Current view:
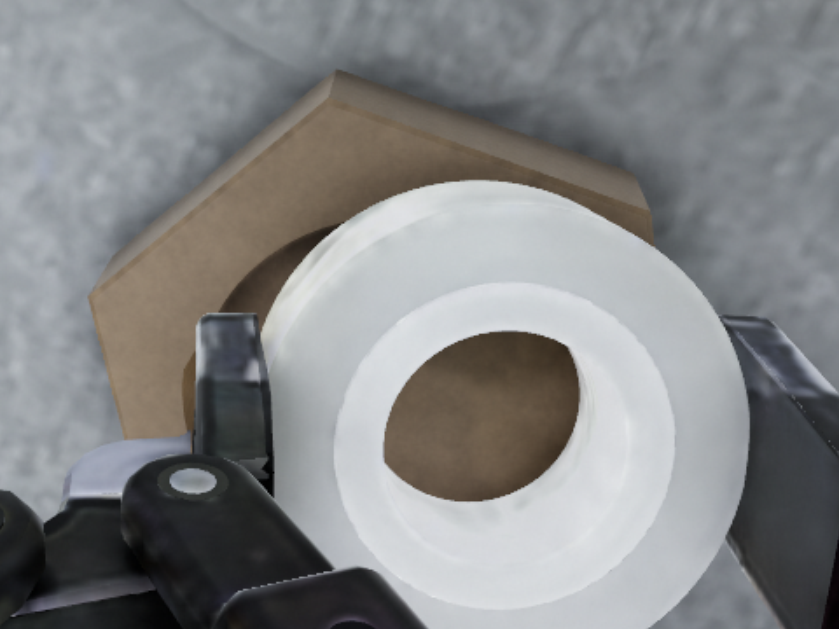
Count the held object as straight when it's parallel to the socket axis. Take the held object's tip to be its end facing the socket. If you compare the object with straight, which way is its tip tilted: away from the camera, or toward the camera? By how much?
Away from the camera, 10 degrees
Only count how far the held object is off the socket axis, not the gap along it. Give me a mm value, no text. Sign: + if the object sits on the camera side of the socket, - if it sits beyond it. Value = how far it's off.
10.1
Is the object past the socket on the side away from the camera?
No
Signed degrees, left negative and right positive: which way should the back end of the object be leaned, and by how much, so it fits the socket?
-9°
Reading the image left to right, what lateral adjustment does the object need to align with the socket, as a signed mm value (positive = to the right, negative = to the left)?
-9.6 mm
